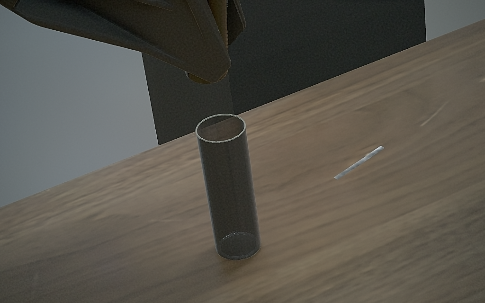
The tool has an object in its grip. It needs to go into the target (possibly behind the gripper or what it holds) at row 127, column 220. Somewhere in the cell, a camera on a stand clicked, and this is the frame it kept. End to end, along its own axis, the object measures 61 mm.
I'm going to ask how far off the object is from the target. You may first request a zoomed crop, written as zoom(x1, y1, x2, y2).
zoom(120, 10, 270, 160)
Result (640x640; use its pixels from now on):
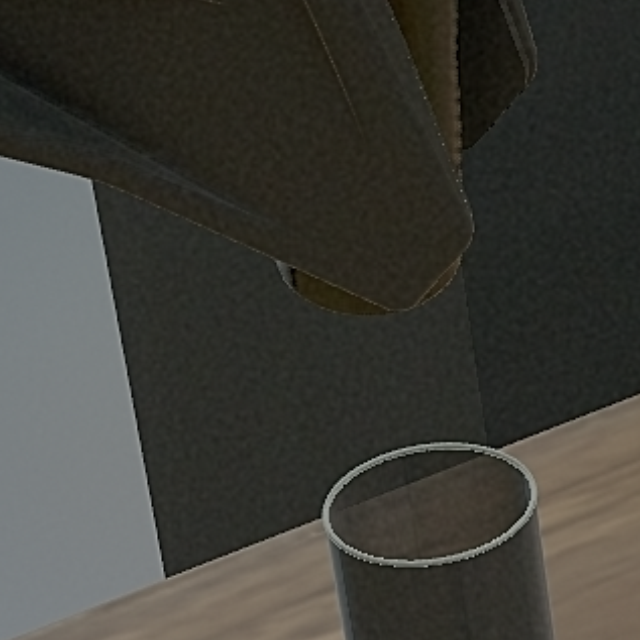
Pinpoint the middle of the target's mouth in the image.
[429, 501]
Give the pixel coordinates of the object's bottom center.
[368, 254]
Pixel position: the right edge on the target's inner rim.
[530, 486]
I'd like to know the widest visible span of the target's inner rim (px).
204
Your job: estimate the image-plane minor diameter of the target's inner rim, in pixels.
111
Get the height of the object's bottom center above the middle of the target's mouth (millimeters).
25.8
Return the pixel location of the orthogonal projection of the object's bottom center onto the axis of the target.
[390, 250]
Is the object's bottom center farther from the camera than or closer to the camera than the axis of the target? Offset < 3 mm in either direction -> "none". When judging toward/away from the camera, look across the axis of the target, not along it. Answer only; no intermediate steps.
none
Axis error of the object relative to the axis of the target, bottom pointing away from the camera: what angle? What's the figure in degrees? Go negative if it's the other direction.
+13
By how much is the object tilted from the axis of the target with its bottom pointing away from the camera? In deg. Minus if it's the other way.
+13
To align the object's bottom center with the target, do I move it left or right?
right
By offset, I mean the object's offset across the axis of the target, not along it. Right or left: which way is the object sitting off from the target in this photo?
left
